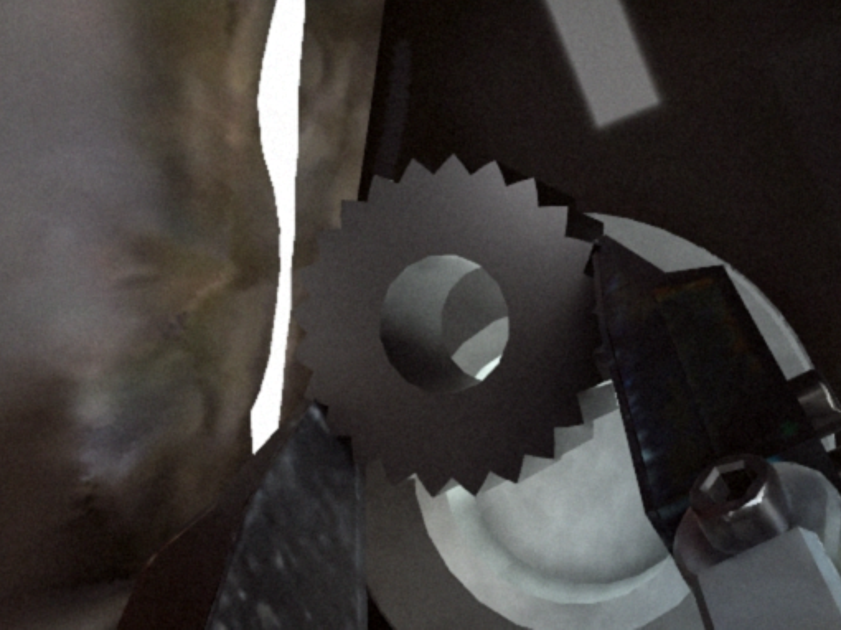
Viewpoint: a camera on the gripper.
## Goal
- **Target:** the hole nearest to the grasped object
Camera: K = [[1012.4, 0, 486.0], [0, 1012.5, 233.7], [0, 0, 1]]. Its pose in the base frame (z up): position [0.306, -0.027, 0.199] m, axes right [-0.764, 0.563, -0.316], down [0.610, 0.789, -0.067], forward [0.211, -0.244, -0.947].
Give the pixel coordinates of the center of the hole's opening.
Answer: (565, 468)

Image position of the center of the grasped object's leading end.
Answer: (496, 323)

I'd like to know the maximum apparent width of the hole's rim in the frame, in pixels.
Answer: 271

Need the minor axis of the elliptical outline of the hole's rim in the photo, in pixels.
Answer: 252

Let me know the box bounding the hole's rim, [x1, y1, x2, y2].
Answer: [442, 336, 699, 603]

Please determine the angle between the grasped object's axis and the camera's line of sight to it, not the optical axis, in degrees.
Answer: 17

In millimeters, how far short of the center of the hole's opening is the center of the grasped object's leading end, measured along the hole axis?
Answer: 35.3 mm

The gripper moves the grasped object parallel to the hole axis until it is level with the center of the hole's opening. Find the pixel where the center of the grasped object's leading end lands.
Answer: (560, 319)

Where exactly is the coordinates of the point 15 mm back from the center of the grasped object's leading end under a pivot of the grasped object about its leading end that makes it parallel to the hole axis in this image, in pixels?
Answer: (457, 325)

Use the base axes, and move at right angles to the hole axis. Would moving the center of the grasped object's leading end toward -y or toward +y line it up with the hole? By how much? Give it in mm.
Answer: 20.1 mm +y

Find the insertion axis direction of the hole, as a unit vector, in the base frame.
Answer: [0.00, 0.00, -1.00]

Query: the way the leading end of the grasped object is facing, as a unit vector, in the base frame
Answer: [0.02, 0.01, -1.00]

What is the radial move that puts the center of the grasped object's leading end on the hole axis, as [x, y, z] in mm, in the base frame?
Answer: [14.0, 20.1, 0.0]

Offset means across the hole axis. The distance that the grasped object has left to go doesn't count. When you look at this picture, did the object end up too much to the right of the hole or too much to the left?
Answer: left

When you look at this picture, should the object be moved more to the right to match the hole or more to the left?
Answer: right

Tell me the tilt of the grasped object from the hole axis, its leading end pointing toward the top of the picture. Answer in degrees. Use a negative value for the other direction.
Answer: -1

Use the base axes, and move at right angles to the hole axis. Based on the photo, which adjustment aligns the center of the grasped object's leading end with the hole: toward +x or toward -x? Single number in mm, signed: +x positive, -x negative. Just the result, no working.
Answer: 14.0

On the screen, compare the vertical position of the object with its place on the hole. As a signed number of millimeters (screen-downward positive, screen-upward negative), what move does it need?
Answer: +24.5 mm

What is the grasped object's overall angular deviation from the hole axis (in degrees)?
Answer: 1
